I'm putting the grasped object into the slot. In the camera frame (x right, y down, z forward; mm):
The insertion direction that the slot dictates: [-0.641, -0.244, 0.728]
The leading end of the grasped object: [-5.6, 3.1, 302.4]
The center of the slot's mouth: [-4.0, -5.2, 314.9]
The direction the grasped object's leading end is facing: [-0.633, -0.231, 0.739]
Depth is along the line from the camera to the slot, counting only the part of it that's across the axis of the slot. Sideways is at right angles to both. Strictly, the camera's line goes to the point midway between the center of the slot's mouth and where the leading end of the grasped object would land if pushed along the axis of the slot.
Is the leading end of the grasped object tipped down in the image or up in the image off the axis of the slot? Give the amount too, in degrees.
Down, 1°

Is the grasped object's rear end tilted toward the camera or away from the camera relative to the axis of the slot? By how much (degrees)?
Toward, 1°

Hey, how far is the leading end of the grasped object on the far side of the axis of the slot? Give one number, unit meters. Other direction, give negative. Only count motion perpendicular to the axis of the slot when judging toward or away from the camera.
-0.0075

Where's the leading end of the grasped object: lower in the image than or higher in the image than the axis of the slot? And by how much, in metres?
Lower, 0.0084 m
